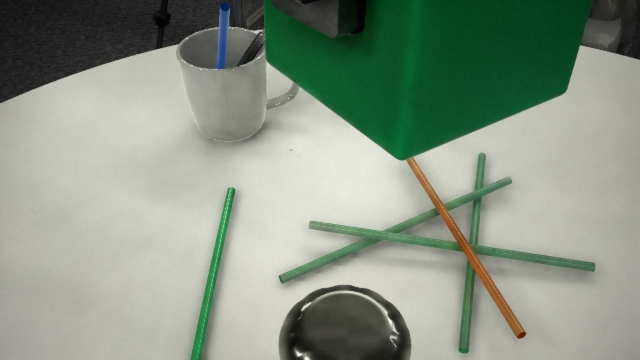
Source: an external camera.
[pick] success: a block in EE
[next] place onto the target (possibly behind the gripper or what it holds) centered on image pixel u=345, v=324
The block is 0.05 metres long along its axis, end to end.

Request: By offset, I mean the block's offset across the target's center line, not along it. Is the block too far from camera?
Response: Yes
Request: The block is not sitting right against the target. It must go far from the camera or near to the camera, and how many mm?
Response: Near to the camera, by 4.6 mm.
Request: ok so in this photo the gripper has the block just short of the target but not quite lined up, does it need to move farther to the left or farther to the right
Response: farther to the left
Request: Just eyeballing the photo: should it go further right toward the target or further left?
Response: It should go further left.
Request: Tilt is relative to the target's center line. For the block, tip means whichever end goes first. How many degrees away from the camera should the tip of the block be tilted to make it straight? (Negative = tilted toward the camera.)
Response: 3°
